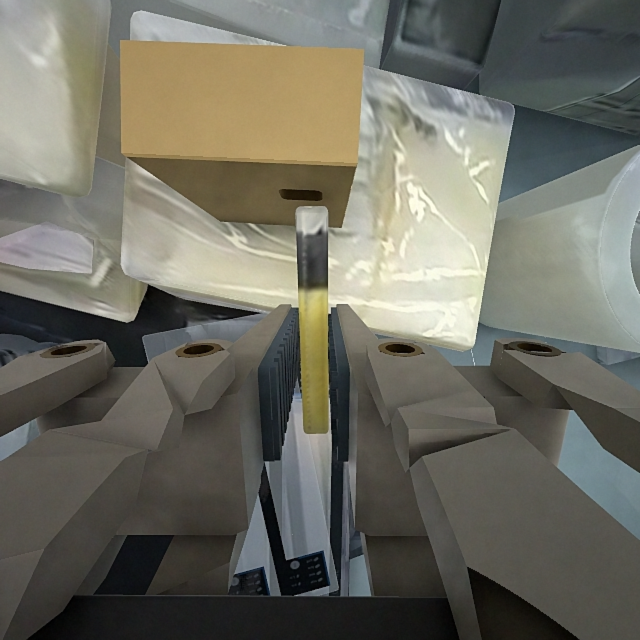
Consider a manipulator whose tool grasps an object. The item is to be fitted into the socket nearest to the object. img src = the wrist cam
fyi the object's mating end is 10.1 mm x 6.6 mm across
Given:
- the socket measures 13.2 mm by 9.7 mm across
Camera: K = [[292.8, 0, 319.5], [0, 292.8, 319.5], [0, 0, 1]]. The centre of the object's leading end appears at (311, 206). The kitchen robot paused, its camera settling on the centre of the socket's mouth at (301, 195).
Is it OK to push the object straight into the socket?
No. Tilt the object's rear end 4° left and 13° to the near side, pivoting on its leading end. Move the object 3.5 mm left. Then slide it straight in.
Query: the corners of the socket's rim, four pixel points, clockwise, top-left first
(277, 188), (322, 190), (322, 201), (282, 199)
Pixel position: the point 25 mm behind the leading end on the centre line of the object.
(313, 286)
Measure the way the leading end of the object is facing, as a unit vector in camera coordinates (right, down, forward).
[-0.01, -0.95, -0.32]
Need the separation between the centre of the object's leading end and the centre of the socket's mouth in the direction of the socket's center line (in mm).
3.4
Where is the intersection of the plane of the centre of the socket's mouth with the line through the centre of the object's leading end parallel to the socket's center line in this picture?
(312, 195)
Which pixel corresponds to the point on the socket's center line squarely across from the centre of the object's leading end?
(300, 206)
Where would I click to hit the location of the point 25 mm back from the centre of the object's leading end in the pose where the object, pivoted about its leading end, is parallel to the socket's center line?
(308, 287)
